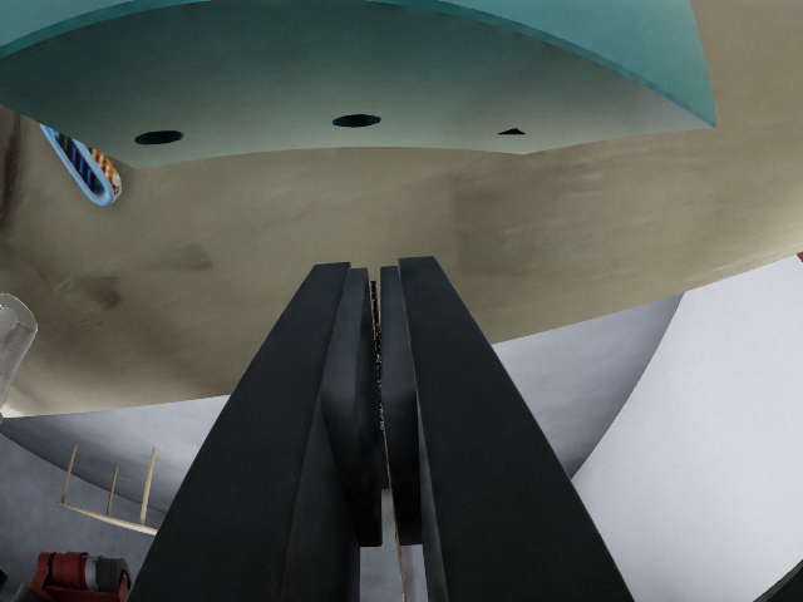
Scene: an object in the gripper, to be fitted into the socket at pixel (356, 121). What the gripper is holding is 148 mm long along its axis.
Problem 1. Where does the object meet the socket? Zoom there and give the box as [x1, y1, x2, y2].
[180, 70, 510, 400]
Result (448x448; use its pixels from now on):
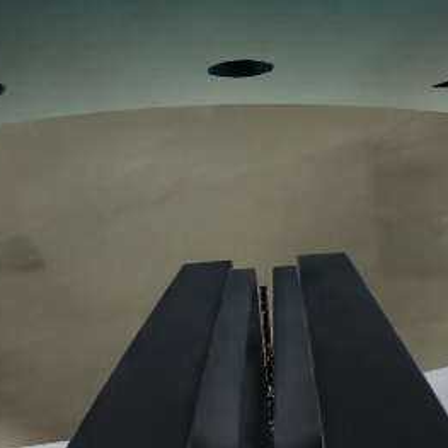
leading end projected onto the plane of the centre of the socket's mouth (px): [250, 91]
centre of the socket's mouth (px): [240, 69]

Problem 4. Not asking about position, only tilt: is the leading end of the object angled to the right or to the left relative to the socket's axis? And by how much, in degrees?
0°
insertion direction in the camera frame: [-0.06, -0.97, -0.23]
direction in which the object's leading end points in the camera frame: [-0.07, -0.98, -0.18]
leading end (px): [263, 285]

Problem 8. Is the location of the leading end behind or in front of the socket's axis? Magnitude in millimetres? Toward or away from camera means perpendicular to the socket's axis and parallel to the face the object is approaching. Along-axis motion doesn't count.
behind, 11.8 mm
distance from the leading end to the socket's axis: 11.8 mm
